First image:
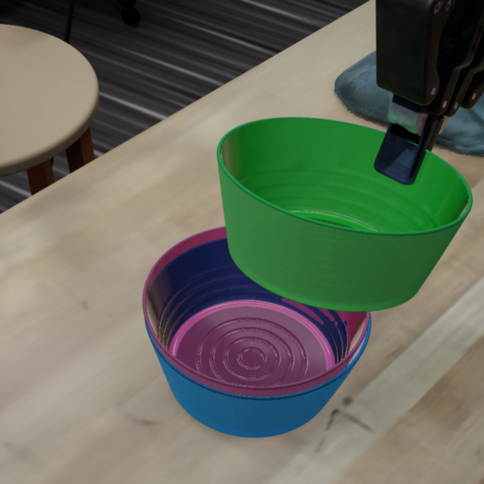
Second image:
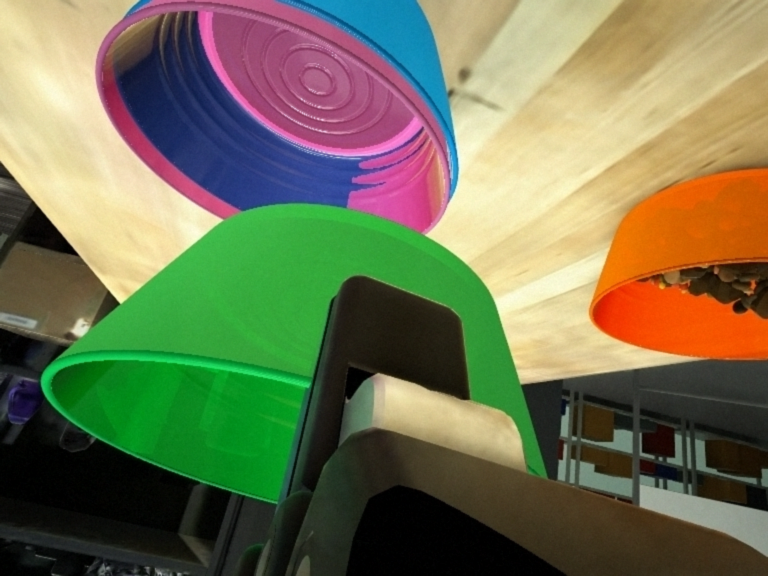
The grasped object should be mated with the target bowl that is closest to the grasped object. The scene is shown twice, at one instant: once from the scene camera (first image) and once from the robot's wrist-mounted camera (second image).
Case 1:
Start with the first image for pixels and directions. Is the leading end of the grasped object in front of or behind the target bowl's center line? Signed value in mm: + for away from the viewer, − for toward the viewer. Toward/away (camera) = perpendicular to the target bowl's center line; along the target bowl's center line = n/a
-13
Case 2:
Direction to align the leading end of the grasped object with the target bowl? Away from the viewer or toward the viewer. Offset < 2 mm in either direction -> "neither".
Away
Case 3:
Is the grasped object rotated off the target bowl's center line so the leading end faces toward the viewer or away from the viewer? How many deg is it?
Toward, 14 deg
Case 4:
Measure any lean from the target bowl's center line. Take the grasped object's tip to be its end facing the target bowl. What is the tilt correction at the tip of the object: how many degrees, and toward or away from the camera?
14° away from the camera
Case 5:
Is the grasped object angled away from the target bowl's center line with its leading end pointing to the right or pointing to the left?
Left
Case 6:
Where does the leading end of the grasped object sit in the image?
x=324, y=261
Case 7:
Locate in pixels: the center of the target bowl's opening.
x=255, y=299
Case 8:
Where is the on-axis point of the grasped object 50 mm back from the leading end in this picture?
x=346, y=168
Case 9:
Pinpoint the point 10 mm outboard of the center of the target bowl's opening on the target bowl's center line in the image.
x=257, y=285
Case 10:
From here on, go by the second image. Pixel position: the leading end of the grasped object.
x=346, y=312
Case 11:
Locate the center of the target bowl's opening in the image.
x=282, y=172
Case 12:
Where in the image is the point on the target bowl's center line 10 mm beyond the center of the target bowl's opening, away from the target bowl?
x=273, y=195
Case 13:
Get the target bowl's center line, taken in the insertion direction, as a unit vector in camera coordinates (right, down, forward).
[0.21, -0.91, 0.37]
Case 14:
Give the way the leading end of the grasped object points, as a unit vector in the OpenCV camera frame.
[0.17, -0.79, 0.59]
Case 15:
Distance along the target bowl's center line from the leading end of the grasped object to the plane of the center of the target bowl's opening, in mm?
45 mm
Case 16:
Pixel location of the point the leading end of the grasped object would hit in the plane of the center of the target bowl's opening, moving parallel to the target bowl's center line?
x=376, y=196
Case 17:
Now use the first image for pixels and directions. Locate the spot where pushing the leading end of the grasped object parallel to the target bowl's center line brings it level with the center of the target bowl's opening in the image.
x=314, y=325
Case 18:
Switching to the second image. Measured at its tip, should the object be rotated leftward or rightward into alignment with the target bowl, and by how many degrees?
Leftward, 3°
